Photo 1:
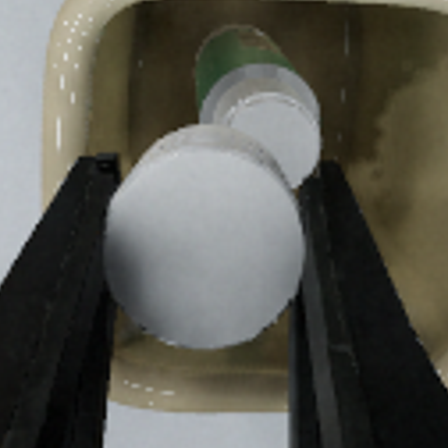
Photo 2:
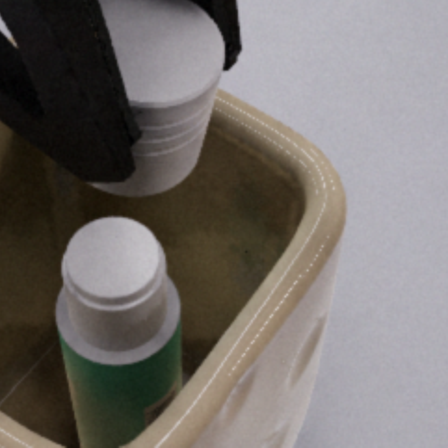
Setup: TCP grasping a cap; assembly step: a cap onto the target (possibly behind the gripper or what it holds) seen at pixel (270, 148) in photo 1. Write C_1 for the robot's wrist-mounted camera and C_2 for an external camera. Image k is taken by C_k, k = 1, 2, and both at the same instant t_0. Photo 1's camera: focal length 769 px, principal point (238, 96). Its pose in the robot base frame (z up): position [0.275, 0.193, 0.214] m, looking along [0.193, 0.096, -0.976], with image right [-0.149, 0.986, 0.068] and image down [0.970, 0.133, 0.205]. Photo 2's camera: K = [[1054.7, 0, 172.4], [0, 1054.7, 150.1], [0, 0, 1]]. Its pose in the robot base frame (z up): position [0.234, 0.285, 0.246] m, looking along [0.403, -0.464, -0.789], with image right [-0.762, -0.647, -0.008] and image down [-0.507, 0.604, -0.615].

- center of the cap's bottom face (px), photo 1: (208, 205)
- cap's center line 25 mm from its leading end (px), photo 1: (204, 249)
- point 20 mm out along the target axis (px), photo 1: (284, 184)
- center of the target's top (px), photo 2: (112, 255)
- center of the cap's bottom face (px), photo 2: (129, 137)
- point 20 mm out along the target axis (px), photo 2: (106, 192)
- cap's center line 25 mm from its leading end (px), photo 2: (145, 42)
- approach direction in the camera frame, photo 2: [0.01, 0.61, 0.79]
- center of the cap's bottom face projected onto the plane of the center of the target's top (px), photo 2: (134, 203)
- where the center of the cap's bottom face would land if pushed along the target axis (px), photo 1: (205, 166)
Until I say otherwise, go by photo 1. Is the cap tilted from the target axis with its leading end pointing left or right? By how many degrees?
right, 1.0°
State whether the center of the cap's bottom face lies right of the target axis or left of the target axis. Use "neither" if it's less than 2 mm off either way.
left
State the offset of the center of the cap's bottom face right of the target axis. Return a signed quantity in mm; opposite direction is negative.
-12
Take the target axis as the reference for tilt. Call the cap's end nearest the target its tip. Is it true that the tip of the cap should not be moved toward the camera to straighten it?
No
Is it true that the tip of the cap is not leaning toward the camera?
Yes
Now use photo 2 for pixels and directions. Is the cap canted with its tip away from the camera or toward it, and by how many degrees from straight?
Tip away from the camera, 2.4°
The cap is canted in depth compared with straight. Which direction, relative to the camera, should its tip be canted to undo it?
Toward the camera
